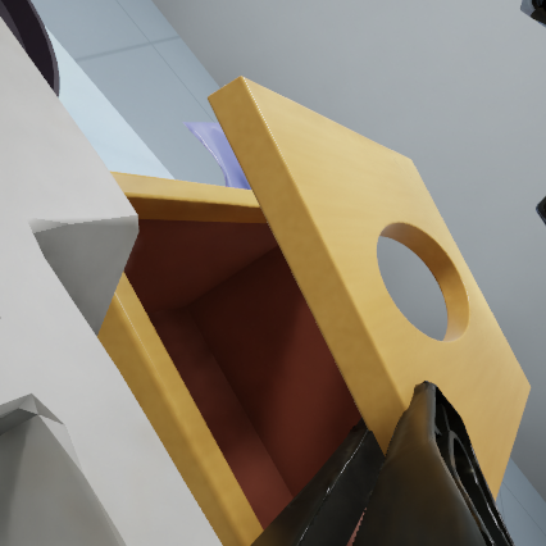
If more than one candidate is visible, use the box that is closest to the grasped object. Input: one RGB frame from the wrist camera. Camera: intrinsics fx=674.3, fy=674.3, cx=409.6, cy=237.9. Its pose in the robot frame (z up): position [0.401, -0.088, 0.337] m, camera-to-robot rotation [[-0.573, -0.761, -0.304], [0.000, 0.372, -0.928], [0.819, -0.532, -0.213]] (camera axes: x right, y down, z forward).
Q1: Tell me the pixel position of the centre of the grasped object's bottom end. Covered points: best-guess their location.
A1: [406, 295]
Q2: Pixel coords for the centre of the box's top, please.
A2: [326, 346]
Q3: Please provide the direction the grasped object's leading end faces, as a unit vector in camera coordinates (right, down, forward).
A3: [-0.86, 0.47, 0.21]
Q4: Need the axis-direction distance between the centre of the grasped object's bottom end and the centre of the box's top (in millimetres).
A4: 30.1
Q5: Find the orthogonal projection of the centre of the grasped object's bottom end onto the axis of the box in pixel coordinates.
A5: [406, 296]
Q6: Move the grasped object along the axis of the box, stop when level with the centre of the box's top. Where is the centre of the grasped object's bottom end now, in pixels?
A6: [326, 345]
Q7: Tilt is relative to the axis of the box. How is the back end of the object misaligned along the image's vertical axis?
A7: Tilted down
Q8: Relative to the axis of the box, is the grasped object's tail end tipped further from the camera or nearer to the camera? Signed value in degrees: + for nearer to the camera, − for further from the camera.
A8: 0
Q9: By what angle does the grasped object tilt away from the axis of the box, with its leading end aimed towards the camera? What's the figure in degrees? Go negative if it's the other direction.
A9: 0
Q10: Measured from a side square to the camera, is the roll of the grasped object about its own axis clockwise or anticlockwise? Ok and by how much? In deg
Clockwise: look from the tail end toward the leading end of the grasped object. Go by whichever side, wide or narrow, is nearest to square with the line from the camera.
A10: 2° clockwise
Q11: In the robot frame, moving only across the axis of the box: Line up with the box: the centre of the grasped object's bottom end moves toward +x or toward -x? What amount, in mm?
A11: 0.3 mm -x
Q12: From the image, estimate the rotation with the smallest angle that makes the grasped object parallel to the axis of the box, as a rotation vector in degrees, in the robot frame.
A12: [1, 4, 0]
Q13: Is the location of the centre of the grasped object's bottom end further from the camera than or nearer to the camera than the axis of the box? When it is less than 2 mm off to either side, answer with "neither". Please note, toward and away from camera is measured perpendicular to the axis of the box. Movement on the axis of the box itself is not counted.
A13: neither
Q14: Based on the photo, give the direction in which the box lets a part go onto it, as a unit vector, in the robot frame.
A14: [0.00, 0.00, -1.00]
